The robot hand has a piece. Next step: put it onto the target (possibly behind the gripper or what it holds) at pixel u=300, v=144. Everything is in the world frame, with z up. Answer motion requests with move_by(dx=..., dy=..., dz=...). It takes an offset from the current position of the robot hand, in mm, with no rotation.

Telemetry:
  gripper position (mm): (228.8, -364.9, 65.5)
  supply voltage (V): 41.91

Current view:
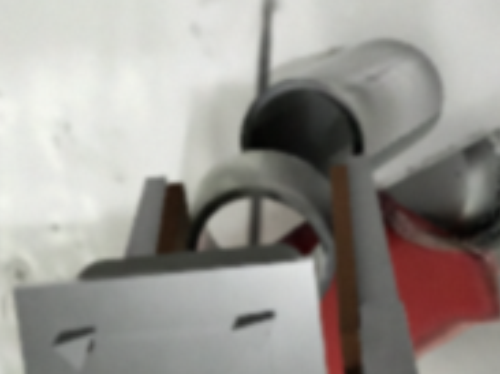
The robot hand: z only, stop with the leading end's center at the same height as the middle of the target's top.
move_by(dx=0.0, dy=0.0, dz=-13.8)
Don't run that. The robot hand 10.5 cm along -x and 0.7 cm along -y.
move_by(dx=-105.0, dy=-7.0, dz=0.0)
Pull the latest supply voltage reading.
41.91 V
